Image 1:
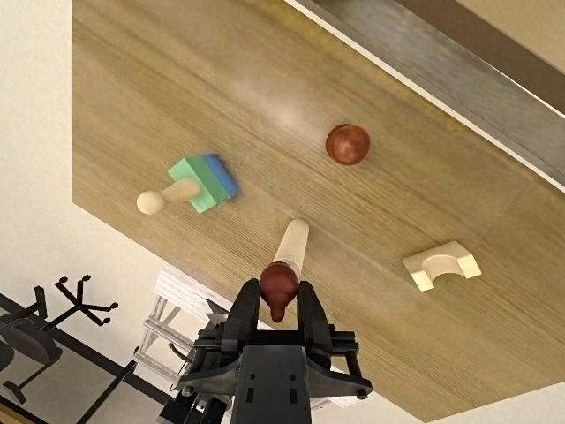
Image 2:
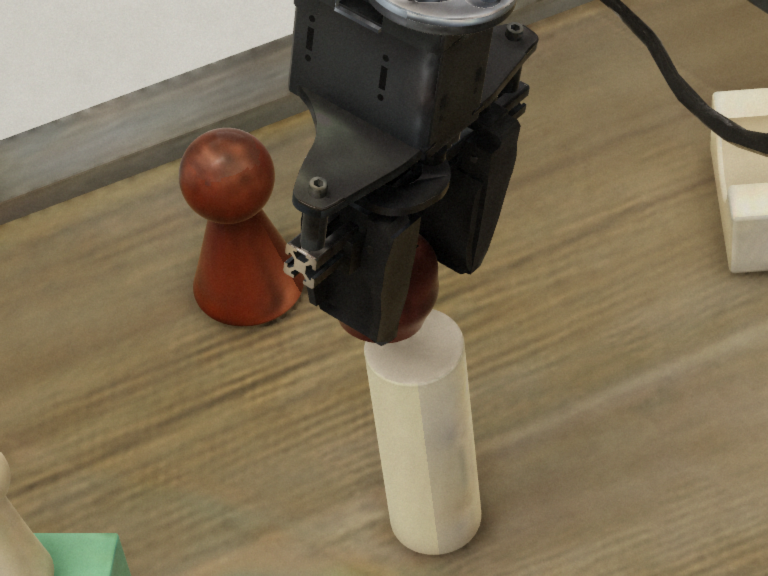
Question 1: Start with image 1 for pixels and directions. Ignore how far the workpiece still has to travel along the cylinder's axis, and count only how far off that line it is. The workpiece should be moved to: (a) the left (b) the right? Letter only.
b
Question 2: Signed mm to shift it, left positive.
-6 mm
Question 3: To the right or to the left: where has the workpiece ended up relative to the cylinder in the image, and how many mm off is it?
To the left, 6 mm
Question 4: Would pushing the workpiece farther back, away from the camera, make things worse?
No
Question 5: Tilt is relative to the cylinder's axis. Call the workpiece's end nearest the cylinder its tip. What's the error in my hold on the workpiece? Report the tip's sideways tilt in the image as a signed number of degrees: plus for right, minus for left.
-12°
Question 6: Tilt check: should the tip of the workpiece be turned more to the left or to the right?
right
